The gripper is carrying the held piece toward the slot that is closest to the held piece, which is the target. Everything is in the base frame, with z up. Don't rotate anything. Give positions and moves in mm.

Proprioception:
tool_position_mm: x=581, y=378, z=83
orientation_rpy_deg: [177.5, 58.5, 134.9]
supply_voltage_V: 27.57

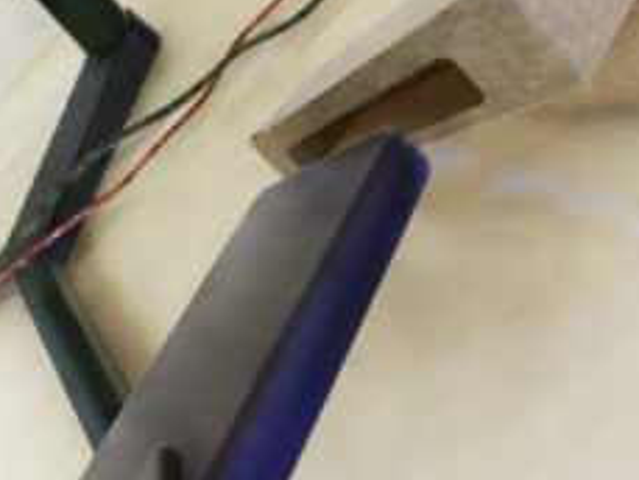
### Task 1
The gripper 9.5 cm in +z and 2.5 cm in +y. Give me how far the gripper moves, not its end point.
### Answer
x=0, y=25, z=95
